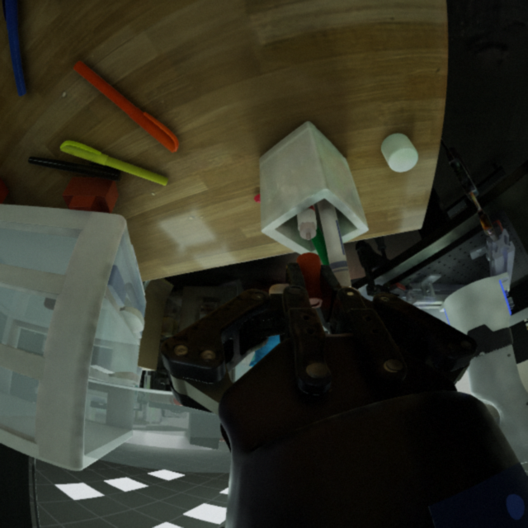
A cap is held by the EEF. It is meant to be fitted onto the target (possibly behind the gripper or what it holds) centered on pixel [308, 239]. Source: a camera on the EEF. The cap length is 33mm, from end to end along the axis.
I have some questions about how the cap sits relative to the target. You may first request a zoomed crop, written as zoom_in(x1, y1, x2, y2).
zoom_in(260, 190, 360, 290)
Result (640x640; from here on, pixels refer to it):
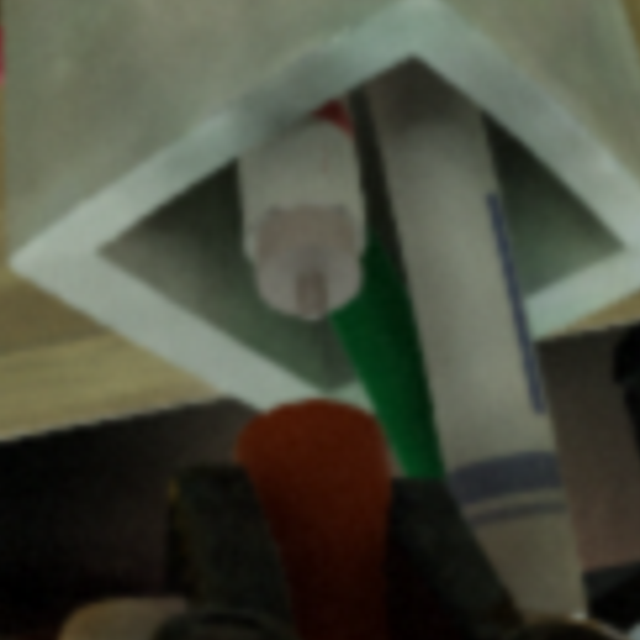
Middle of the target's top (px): (313, 316)
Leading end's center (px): (310, 445)
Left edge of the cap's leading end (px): (234, 453)
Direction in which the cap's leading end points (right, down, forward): [0.02, -0.80, 0.60]
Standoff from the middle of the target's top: 18.7 mm
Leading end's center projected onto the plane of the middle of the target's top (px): (292, 300)

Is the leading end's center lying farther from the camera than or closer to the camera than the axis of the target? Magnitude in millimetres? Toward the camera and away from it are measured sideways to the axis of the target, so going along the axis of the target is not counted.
Closer, 3.6 mm

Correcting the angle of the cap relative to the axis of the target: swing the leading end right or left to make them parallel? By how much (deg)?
0°

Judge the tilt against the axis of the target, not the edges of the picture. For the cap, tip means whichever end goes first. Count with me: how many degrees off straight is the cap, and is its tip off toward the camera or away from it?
7 degrees, away from the camera.

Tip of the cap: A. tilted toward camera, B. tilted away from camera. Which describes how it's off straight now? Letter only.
B
